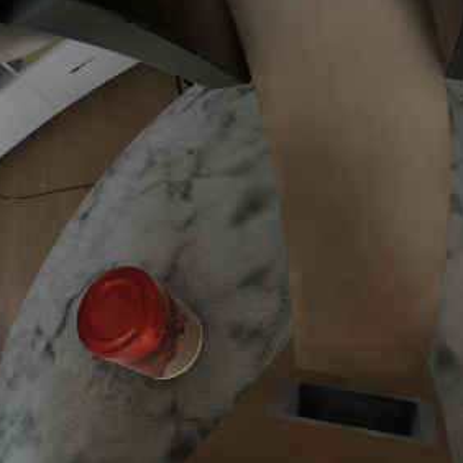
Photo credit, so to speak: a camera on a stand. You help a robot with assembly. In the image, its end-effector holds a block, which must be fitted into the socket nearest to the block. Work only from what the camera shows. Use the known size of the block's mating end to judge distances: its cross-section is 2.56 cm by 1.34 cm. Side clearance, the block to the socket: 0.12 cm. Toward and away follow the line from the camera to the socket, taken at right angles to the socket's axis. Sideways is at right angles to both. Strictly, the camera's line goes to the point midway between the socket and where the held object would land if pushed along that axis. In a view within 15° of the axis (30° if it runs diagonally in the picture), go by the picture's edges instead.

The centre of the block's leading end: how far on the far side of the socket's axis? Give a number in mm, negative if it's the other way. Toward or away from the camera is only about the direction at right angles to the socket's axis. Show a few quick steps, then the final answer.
Leading end at [361, 357], socket at [355, 407]
Gap along the axis ≈ 10.0 mm
Pushed straight in, it lands at [356, 402]
Its miss has a component of 5.7 px farther from the camera
Scale that way ≈ 2.09 px/mm
Offset = 5.7 / 2.09 = 2.7 mm
=> 2.7
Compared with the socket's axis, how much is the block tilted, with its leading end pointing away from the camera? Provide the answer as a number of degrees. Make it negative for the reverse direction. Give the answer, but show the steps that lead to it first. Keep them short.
If it were straight, the block would be seen about 71° from end-on
It's seen about 50° from end-on
Its back end leans 71 - 50 = 21° closer to the camera, so its leading end points farther from the camera
=> 21
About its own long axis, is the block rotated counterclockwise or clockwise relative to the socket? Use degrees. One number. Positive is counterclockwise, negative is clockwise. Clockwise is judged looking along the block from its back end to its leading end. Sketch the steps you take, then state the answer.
Across its leading end, its midline runs from [302, 347] to [421, 368]
Matched to the socket, that would run from [302, 348] to [421, 366]
So it's rolled about 2° clockwise
=> -2
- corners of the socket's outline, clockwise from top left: [299, 383], [417, 402], [421, 439], [282, 413]
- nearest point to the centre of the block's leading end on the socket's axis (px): [361, 361]
